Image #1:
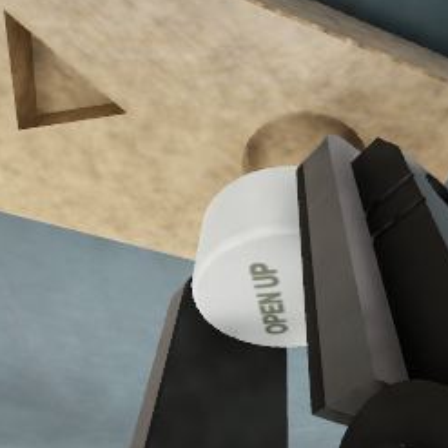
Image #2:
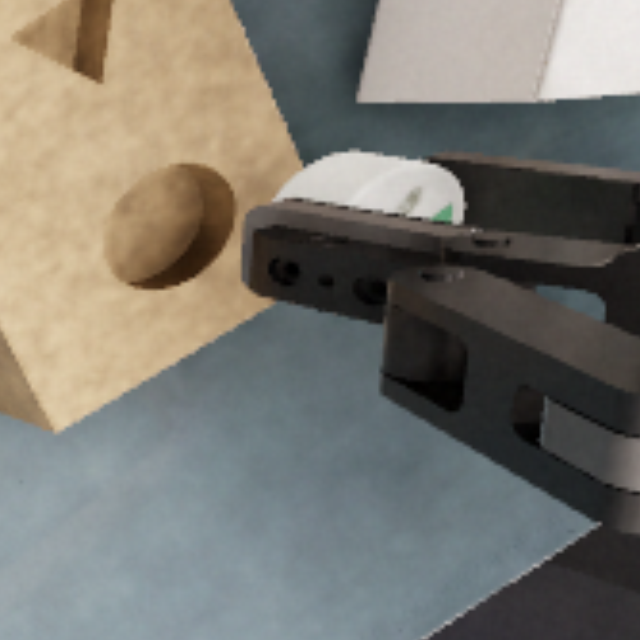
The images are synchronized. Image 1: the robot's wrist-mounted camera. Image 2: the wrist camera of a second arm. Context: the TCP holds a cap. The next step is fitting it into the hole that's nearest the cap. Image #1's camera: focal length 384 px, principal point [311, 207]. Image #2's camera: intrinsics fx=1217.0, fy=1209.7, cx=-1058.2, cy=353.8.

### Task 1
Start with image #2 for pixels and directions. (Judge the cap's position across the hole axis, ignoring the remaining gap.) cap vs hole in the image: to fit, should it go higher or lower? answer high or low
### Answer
low
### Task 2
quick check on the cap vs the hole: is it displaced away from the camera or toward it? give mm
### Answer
away from the camera, 1.1 mm
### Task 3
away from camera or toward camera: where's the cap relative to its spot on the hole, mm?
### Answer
away from camera, 1.1 mm
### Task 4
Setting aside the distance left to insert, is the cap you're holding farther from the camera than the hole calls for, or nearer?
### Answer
Farther
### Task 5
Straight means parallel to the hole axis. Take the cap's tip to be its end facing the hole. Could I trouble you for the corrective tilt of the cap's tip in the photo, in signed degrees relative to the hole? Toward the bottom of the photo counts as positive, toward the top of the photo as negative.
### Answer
+3°
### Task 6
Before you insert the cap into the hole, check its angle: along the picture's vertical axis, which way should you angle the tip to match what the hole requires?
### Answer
Down
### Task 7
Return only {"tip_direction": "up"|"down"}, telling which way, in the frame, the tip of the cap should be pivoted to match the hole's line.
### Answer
{"tip_direction": "down"}
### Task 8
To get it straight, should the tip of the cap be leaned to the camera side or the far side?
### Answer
Lean it 4° to the far side.
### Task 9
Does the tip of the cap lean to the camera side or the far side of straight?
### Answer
It leans to the camera side, by 4°.
